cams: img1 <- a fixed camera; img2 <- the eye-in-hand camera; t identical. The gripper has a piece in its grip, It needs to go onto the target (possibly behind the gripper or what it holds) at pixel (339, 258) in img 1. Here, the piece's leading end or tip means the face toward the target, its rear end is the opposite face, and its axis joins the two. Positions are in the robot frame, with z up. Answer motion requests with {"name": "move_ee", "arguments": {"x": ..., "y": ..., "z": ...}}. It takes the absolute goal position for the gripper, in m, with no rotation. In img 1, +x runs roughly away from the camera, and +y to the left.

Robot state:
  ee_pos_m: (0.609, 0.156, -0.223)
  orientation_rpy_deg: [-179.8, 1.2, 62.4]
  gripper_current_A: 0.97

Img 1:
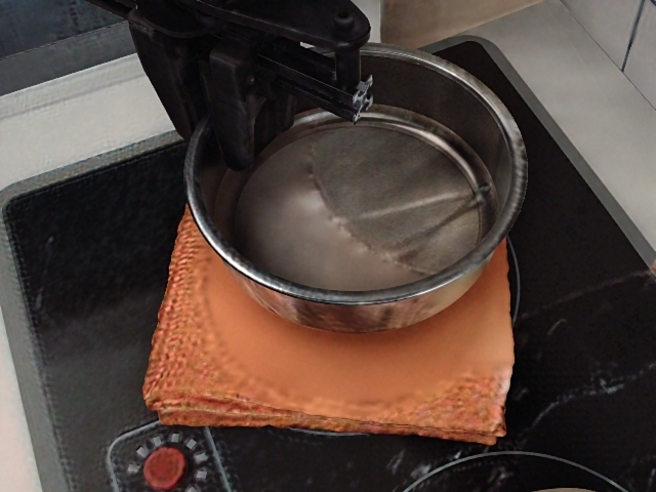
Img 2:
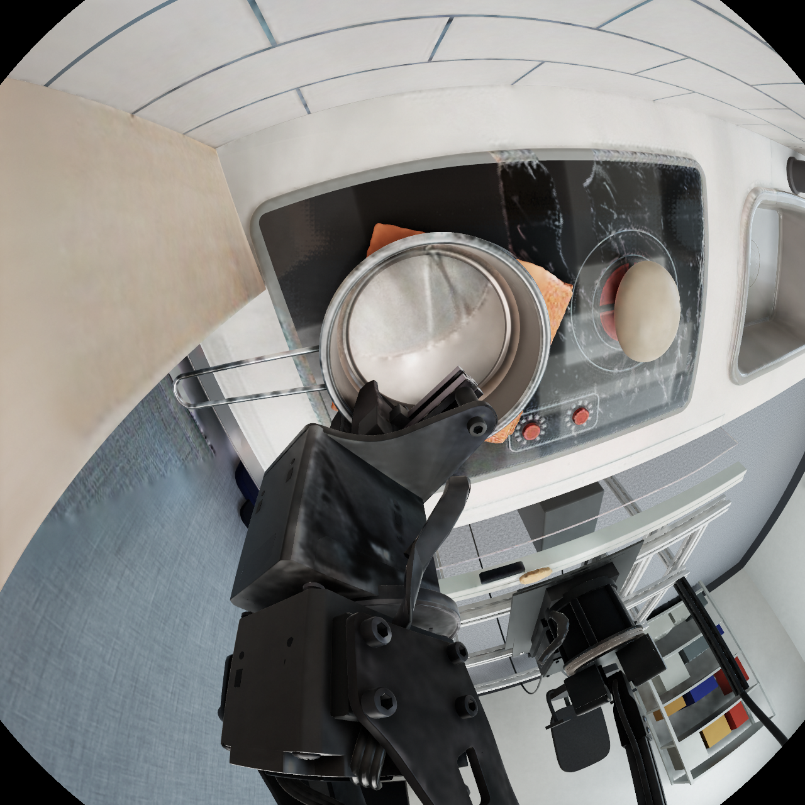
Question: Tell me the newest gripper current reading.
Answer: 0.97 A
